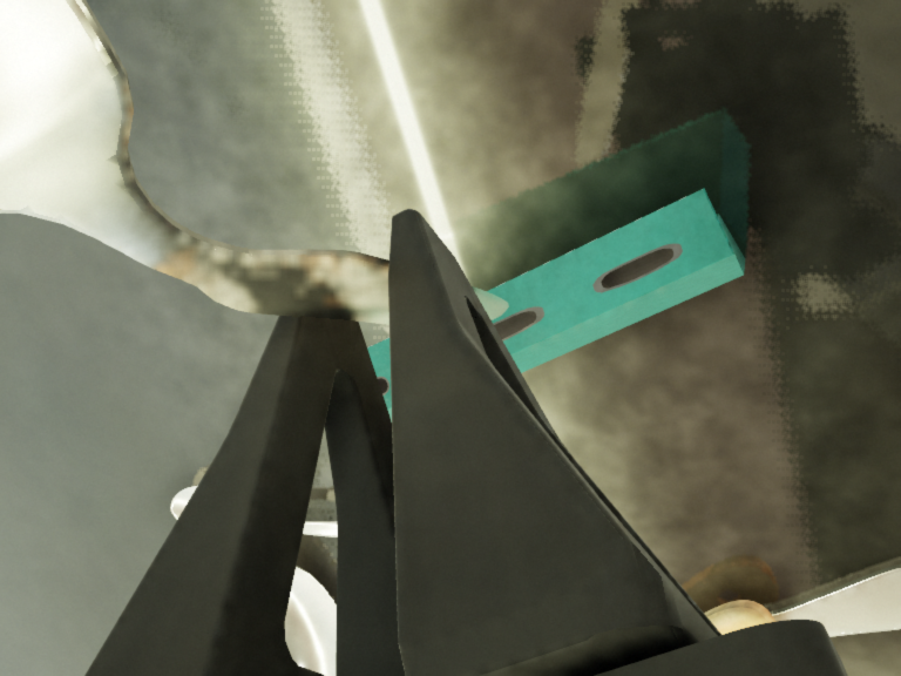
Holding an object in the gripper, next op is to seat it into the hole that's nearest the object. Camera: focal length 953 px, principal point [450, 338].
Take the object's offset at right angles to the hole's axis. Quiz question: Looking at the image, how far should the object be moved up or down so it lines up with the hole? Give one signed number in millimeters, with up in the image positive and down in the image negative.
-1.8 mm
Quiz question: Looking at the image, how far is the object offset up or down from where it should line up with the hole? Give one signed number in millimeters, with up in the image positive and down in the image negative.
+1.8 mm
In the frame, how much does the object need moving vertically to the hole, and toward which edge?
1.8 mm, toward the bottom edge
